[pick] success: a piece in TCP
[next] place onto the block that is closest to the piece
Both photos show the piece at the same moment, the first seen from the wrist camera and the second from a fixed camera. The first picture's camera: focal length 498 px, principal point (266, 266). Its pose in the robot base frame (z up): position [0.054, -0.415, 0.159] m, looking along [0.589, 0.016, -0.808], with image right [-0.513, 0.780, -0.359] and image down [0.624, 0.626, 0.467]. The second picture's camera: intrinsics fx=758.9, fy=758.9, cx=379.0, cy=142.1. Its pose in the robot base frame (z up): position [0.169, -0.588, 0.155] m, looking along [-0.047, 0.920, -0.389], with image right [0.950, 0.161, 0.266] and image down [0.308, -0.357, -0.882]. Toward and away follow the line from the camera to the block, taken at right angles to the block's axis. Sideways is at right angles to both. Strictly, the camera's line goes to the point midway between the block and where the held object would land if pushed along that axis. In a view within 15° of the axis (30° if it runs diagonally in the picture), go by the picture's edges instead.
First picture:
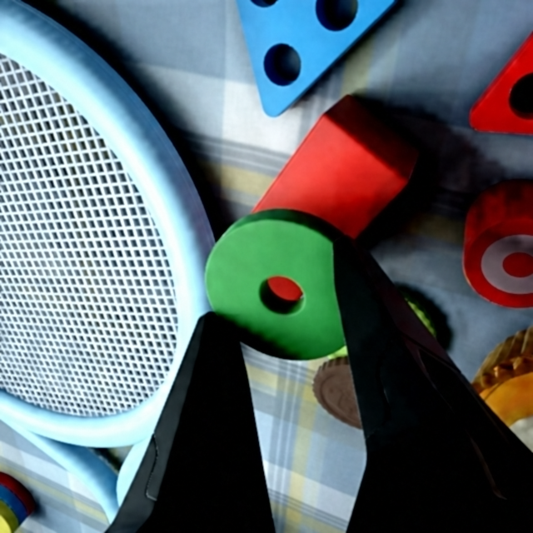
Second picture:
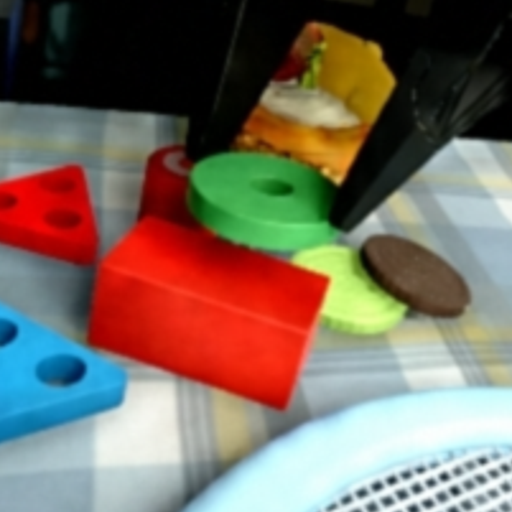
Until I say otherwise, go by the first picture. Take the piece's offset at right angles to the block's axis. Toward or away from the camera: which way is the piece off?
Away from the camera
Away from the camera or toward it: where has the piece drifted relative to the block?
Away from it
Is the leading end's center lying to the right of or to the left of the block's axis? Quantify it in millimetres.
6.1 mm right
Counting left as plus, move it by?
6.1 mm
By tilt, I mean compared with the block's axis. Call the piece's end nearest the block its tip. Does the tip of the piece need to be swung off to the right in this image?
Yes.
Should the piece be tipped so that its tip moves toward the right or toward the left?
Its tip should move toward the right.
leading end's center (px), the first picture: (289, 281)
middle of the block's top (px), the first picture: (304, 222)
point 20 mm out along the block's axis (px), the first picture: (281, 252)
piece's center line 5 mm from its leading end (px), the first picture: (284, 290)
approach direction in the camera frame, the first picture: [0.36, -0.47, 0.81]
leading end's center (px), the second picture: (265, 210)
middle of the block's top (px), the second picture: (221, 268)
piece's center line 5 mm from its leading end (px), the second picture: (269, 194)
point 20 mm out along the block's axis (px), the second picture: (235, 208)
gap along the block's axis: 18.3 mm
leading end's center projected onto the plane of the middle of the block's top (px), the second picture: (252, 264)
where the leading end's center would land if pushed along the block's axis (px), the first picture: (308, 251)
